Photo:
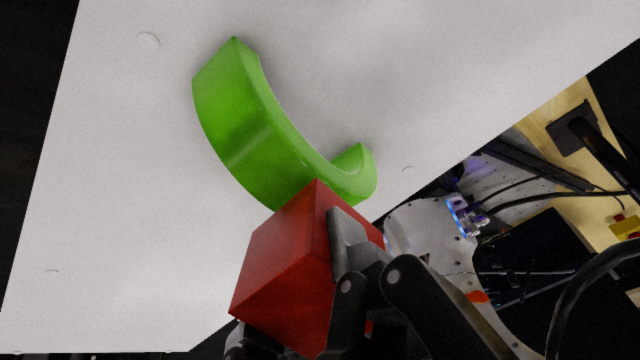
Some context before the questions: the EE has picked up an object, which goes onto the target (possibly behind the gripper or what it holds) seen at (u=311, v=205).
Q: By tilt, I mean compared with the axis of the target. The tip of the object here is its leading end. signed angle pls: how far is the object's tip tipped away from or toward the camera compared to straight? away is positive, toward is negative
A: +21°
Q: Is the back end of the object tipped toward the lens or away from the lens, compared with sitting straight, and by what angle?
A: Toward the lens, 21°
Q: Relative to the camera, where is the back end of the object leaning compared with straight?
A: Toward the camera
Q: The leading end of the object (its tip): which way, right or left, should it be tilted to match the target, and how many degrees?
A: Left, 8°
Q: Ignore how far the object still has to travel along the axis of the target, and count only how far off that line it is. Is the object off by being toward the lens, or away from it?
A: Toward the lens, 2.1 mm.
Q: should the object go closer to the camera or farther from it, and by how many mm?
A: farther from the camera, 2.1 mm
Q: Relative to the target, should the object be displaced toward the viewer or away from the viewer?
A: Away from the viewer
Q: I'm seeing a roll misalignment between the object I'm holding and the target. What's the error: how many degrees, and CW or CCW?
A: 4° CCW
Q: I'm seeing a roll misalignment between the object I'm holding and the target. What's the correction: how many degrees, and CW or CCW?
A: 4° CW
